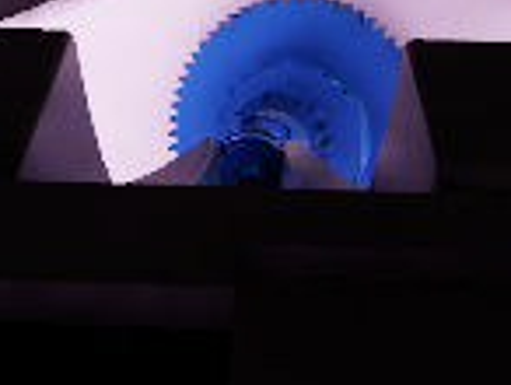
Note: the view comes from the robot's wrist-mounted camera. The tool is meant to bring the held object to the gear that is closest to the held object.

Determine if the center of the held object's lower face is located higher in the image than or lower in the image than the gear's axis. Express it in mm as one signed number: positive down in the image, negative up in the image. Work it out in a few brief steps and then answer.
Leading end at (252, 167), gear at (261, 158)
Gap along the axis ≈ 7.2 mm
Pushed straight on, it lands at (261, 160)
Its miss has a component of 2.5 px down in the image
Scale that way ≈ 5.5 px/mm
Offset = 2.5 / 5.5 = 0.5 mm
So: +0.5
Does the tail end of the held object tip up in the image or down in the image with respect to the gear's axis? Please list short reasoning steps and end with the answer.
Leading end at (252, 167)
20 mm back along its center line: (250, 181)
If it were straight, that would be at (222, 189)
The difference has a component of 8.7 px up in the image
At about 6.52 px/mm, that's 8.7 / 6.52 = 1.3 mm
Its tail end leans asin(1.3 / 20) = 4° that way, so its leading end points down in the image
So: Up
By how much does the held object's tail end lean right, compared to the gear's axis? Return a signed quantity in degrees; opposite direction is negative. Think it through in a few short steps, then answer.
Leading end at (252, 167)
20 mm back along its center line: (250, 181)
If it were straight, that would be at (222, 189)
The difference has a component of 26.9 px right
At about 5.87 px/mm, that's 26.9 / 5.87 = 4.6 mm
Its tail end leans asin(4.6 / 20) = 13° that way, so its leading end points left
So: +13
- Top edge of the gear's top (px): (261, 116)
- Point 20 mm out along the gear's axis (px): (234, 177)
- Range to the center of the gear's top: 18.6 cm
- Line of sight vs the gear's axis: 17°
